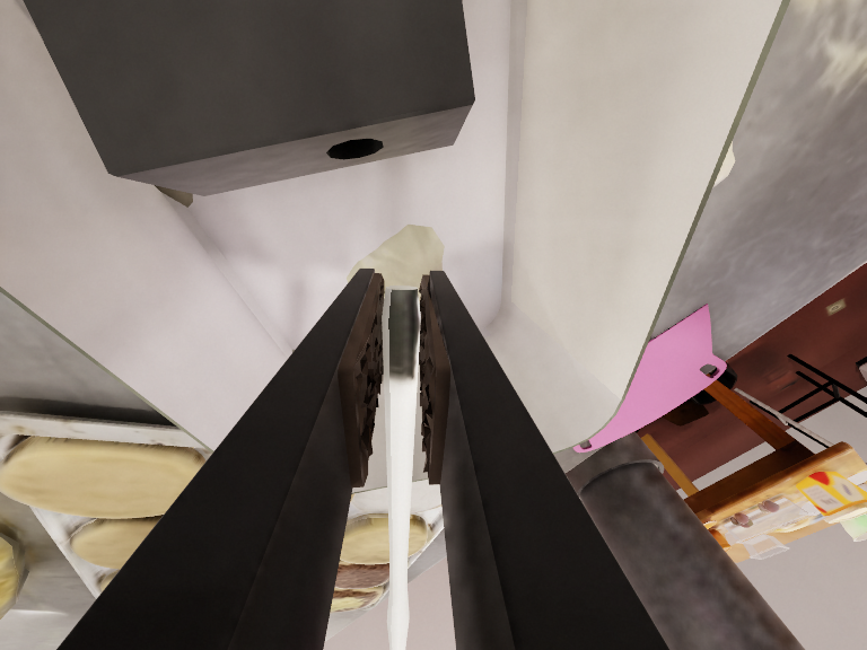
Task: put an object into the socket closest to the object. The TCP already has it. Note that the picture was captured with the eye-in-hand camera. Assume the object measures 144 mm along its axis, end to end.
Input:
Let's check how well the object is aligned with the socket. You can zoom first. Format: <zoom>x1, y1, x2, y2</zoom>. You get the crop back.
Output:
<zoom>170, 80, 550, 460</zoom>
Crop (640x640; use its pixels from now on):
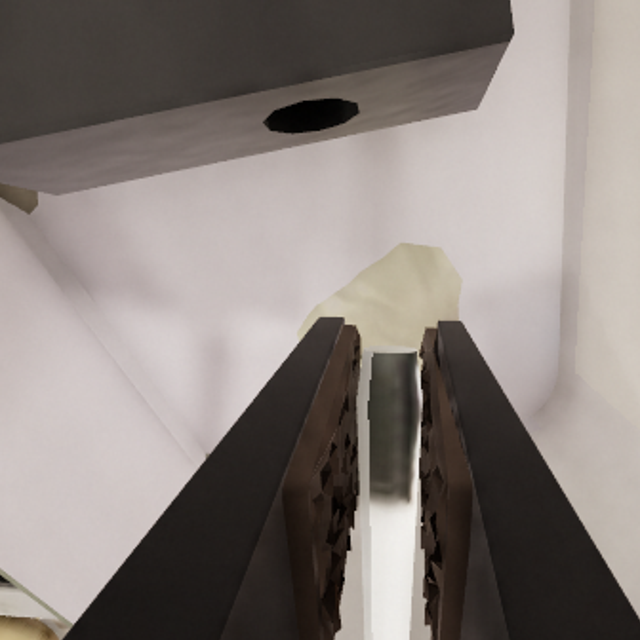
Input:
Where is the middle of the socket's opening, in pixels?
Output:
x=312, y=117
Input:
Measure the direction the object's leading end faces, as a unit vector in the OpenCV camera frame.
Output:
[0.04, -0.96, -0.26]
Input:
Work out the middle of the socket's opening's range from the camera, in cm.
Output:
7.1 cm
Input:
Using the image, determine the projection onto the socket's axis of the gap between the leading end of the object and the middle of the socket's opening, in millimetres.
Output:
30
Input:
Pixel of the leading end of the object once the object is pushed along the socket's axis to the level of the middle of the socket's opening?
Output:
x=334, y=117
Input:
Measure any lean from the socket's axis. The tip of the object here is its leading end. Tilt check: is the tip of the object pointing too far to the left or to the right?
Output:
right
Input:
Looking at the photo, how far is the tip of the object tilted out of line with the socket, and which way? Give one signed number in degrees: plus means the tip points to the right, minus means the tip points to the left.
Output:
14°
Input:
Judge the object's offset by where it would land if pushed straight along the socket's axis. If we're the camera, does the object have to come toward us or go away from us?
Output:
toward us
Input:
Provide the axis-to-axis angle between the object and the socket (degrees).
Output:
14
